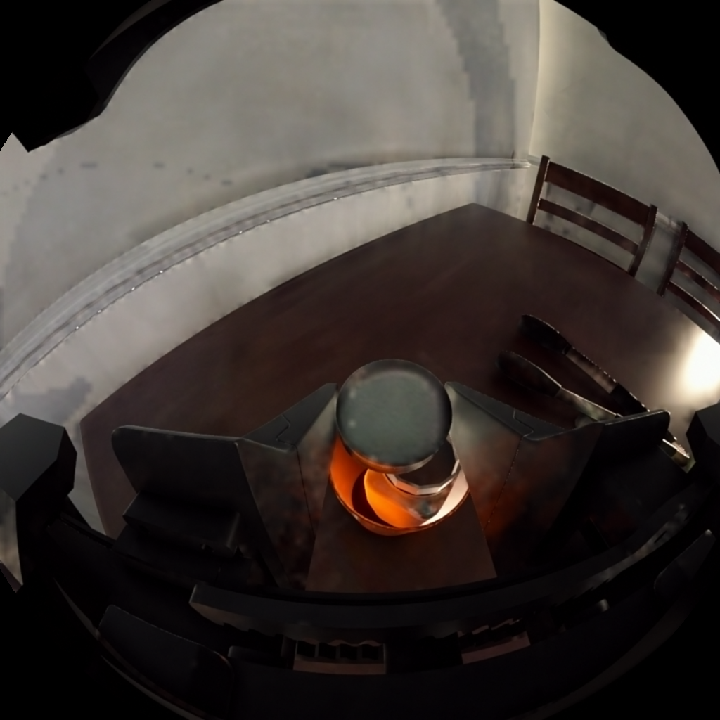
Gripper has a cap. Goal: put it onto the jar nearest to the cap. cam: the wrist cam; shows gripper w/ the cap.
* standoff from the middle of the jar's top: 16 mm
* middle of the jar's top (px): (424, 449)

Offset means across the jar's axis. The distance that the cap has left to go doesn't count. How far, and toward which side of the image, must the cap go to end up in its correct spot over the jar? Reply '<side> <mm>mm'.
right 16mm
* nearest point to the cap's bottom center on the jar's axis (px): (431, 432)
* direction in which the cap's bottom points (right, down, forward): [0.00, 0.56, 0.83]
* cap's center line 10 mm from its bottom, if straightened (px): (393, 407)
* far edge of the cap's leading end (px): (405, 376)

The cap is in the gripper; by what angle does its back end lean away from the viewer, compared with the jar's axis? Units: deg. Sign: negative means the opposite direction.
-8

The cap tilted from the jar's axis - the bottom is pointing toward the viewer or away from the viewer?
away
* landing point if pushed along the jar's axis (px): (389, 439)
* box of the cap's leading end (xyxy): [337, 374, 444, 474]
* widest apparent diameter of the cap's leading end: 108 px
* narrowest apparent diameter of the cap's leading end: 99 px
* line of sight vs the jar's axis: 26°
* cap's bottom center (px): (391, 421)
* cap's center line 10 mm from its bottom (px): (394, 410)
